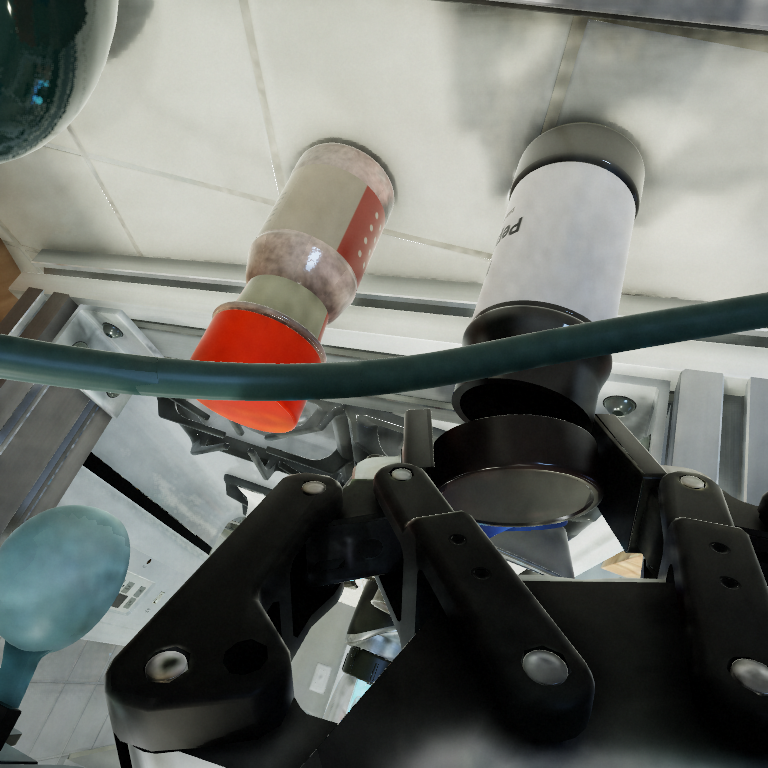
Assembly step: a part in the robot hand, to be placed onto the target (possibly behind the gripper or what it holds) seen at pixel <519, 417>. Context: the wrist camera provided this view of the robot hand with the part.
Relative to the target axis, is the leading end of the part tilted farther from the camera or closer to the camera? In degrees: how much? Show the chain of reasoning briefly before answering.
Leading end at (511, 453)
10 mm back along its center line: (514, 487)
If it were straight, that would be at (503, 486)
The difference has a component of 0.6 px closer to the camera
At about 1.3 px/mm, that's 0.6 / 1.3 = 0.5 mm
Its rear end leans asin(0.5 / 10) = 3° that way, so its leading end points farther from the camera
Answer: farther, 3°

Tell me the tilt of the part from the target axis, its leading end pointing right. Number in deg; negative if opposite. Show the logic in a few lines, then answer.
Leading end at (511, 453)
10 mm back along its center line: (514, 487)
If it were straight, that would be at (503, 486)
The difference has a component of 10.0 px right
At about 3.83 px/mm, that's 10.0 / 3.83 = 2.6 mm
Its rear end leans asin(2.6 / 10) = 15° that way, so its leading end points left
Answer: -15

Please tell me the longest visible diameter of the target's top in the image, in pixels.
144 px

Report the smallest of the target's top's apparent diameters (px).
64 px

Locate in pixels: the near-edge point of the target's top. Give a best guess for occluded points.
(527, 382)

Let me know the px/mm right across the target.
3.6

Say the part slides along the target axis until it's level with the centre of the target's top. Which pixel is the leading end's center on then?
(520, 416)
